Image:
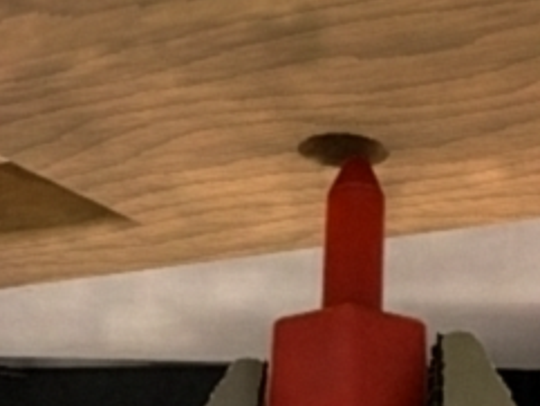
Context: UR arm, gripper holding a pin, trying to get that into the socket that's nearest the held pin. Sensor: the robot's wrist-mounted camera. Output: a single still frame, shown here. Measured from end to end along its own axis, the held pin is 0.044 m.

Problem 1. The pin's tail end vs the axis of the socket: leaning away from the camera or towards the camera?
towards
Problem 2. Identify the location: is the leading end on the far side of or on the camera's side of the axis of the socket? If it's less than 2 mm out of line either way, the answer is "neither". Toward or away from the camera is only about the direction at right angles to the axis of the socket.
neither
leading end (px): (357, 161)
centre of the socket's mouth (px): (343, 151)
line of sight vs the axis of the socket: 67°
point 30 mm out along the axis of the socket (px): (330, 398)
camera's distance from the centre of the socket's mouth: 14.5 cm
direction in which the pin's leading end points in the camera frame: [-0.01, -0.90, 0.44]
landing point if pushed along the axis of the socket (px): (357, 152)
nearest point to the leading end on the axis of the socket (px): (343, 160)
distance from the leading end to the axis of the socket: 1.7 mm
